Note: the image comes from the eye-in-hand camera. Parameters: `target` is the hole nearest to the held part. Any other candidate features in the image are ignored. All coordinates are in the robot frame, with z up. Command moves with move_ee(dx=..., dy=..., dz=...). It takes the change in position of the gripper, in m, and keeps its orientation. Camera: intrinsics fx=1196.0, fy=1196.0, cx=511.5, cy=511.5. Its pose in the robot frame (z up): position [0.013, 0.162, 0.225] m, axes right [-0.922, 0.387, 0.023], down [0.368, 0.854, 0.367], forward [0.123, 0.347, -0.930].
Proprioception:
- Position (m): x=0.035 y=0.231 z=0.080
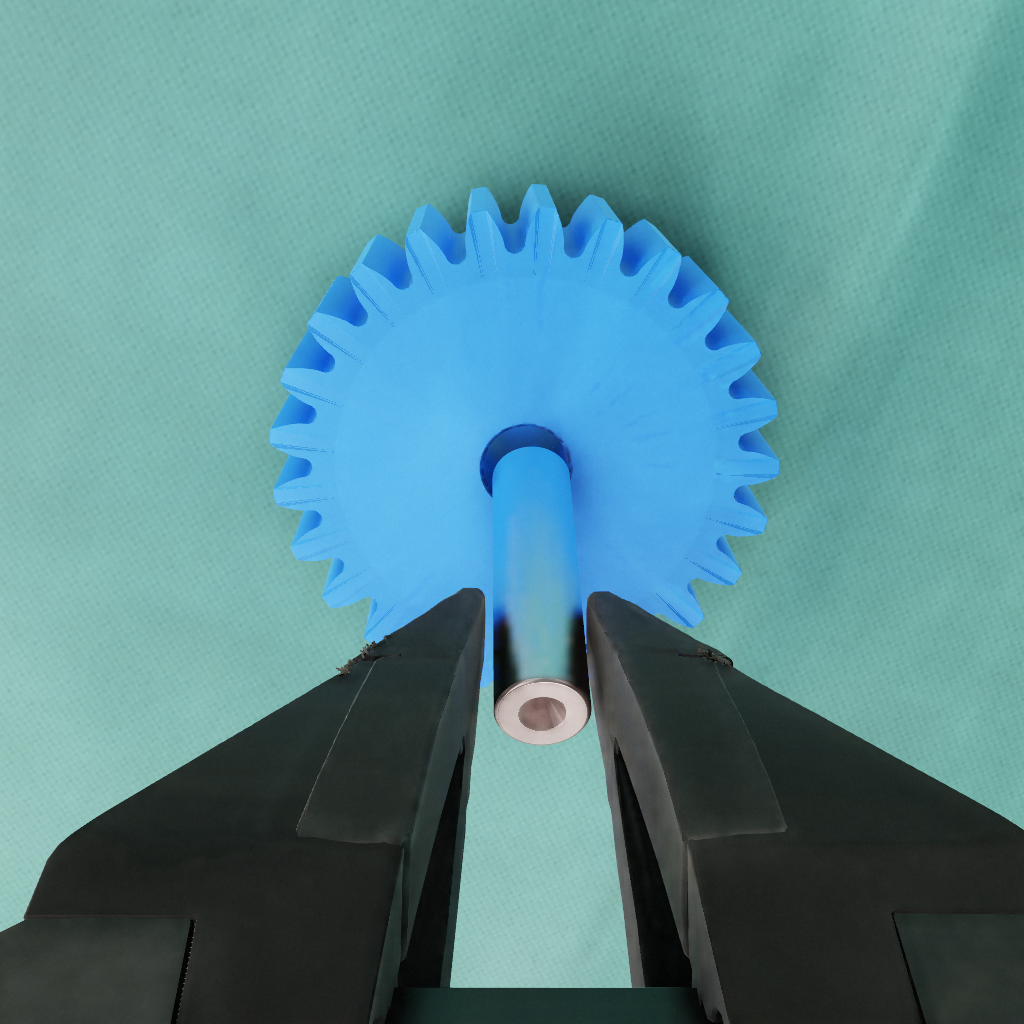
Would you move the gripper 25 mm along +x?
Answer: move_ee(dx=0.025, dy=0.000, dz=0.000)
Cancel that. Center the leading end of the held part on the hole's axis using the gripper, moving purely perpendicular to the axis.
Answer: move_ee(dx=0.001, dy=0.000, dz=0.000)
